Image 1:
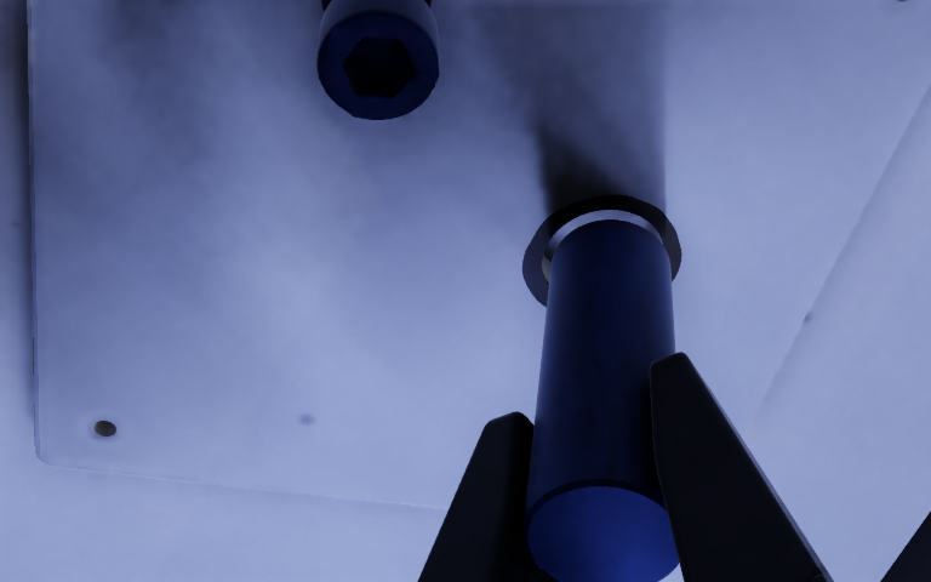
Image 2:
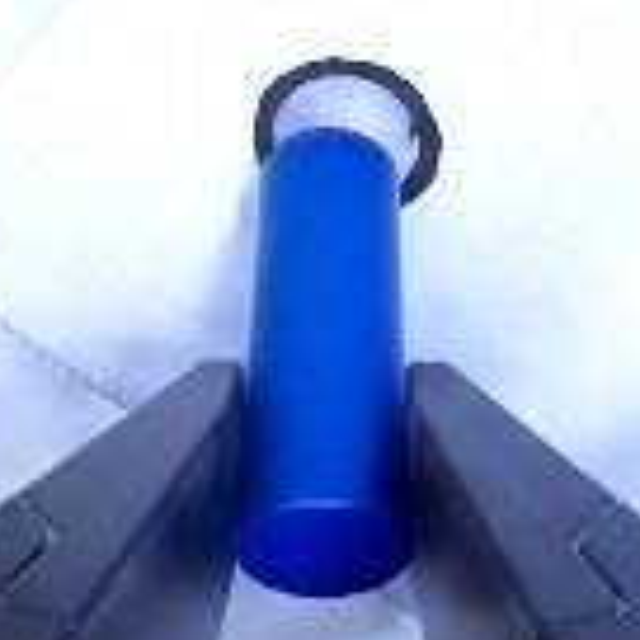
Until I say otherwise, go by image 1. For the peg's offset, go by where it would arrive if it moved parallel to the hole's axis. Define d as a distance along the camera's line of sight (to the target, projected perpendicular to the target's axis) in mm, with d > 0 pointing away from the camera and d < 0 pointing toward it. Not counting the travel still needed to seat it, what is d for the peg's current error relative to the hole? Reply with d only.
-2.2

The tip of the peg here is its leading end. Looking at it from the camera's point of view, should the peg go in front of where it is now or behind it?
behind

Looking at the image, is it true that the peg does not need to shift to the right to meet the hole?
Yes

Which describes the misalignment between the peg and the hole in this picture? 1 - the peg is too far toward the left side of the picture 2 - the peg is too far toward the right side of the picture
2

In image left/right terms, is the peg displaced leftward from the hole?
No

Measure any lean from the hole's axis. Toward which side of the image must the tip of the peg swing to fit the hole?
Left

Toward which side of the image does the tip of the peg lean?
Right

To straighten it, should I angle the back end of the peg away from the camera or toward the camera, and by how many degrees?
Away from the camera, 7 degrees

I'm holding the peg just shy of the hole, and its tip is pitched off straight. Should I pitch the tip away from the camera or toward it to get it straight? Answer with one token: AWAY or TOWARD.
TOWARD

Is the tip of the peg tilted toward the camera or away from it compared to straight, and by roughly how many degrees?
Away from the camera, 7°
